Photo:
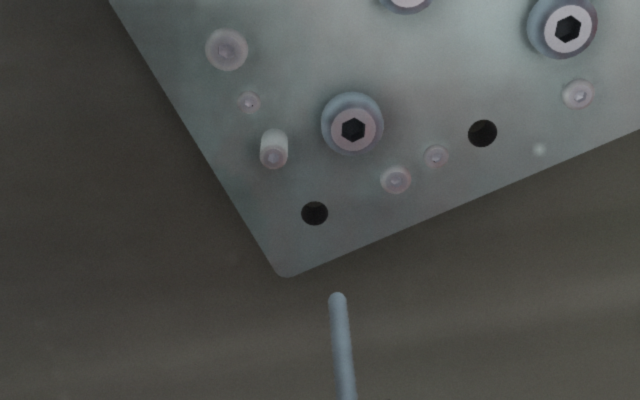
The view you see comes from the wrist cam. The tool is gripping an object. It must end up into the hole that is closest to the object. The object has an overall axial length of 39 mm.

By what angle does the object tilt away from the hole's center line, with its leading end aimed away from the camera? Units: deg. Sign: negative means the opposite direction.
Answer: -1
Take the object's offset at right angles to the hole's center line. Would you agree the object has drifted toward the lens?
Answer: No
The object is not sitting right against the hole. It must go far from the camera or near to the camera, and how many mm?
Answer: Near to the camera, by 2.2 mm.
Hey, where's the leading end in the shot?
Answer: (336, 298)
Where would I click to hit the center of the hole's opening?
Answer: (314, 213)
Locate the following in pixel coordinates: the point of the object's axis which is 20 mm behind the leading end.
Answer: (344, 372)
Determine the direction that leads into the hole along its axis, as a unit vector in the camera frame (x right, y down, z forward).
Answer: [-0.03, -0.44, 0.90]
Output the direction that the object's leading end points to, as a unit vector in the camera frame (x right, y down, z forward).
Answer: [-0.04, -0.46, 0.89]
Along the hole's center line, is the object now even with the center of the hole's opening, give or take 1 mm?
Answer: no
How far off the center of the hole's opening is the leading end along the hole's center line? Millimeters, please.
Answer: 30.3 mm
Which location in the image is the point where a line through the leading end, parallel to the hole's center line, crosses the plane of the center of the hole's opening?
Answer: (329, 221)
